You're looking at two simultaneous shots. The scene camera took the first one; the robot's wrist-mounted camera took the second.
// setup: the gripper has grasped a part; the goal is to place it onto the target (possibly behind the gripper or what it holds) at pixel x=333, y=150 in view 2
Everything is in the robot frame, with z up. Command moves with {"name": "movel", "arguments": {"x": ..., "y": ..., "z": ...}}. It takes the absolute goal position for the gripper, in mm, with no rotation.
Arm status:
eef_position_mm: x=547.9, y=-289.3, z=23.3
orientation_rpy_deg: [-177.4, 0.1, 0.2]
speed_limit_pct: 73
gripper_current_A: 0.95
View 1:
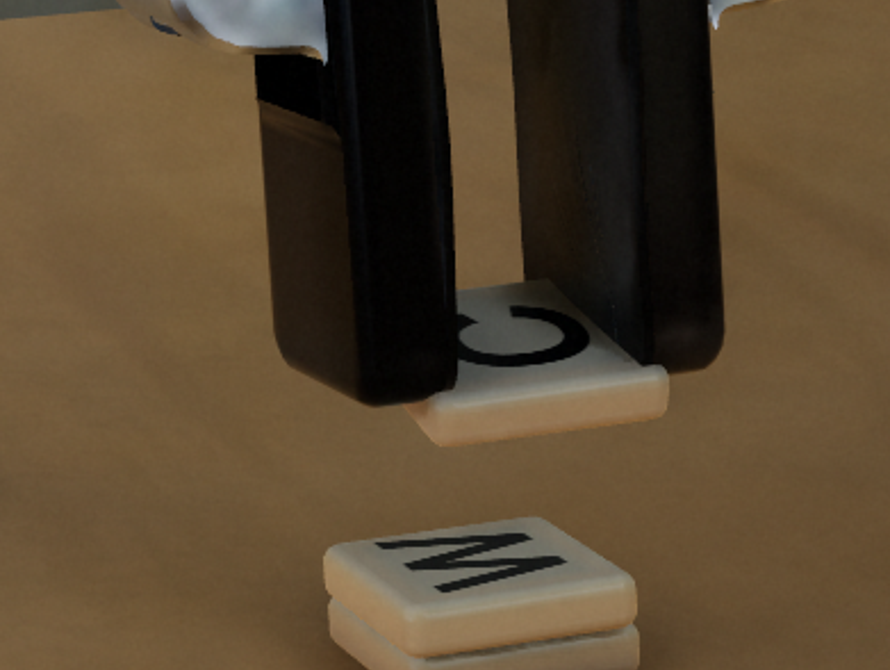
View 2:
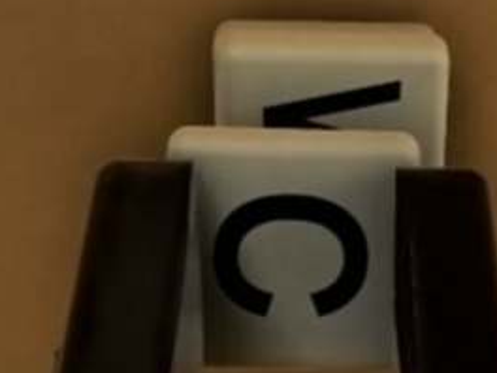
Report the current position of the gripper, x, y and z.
x=547.9, y=-289.3, z=23.3
